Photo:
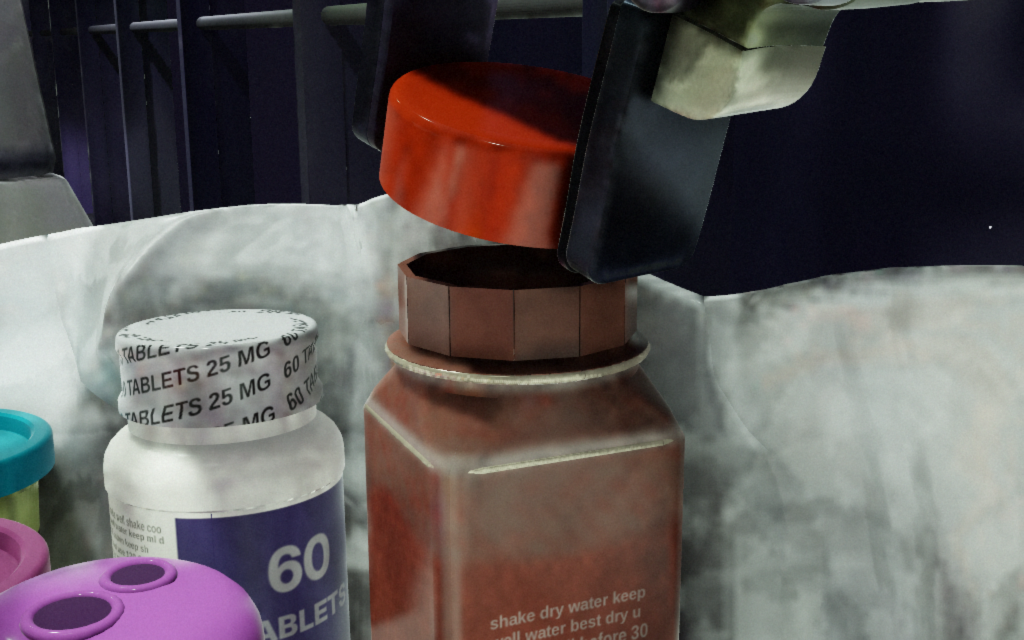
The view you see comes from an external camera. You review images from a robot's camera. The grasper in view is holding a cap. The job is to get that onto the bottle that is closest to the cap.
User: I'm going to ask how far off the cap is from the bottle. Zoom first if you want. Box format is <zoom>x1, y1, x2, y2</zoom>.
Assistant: <zoom>350, 0, 780, 430</zoom>
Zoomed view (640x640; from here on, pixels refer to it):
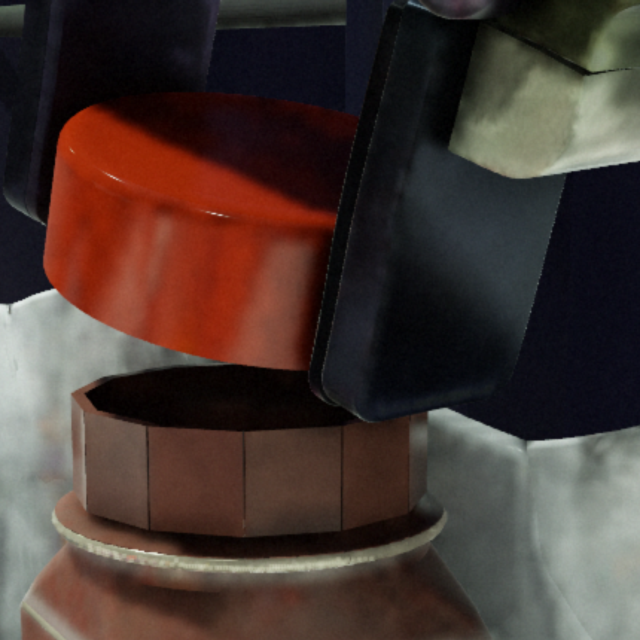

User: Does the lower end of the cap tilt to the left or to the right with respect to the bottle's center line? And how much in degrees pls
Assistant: 8 degrees left

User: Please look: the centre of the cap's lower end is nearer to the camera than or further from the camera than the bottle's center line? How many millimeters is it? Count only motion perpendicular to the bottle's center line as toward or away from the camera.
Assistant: 0.4 mm further

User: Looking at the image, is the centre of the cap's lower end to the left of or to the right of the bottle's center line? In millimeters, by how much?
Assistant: 0.3 mm right

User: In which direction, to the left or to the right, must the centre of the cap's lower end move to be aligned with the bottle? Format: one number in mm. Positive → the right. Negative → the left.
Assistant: -0.3

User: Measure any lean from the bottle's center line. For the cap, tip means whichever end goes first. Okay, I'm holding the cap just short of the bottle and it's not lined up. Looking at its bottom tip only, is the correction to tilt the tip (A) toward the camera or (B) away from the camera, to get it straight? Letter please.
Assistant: A

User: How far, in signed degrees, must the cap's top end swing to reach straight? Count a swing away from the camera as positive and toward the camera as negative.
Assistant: +15°

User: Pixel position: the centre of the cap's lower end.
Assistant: (251, 284)

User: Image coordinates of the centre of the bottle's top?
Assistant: (249, 391)

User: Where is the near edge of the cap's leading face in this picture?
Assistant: (243, 370)

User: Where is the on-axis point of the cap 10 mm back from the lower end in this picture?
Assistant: (265, 194)

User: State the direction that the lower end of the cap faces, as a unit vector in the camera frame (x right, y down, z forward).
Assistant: [-0.14, 0.87, 0.47]

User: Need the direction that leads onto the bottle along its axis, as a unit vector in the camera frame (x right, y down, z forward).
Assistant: [0.01, 0.97, 0.23]

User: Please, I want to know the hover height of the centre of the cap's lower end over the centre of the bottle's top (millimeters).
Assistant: 11.4

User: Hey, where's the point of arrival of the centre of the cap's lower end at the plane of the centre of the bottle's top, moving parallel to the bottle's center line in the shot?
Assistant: (252, 390)
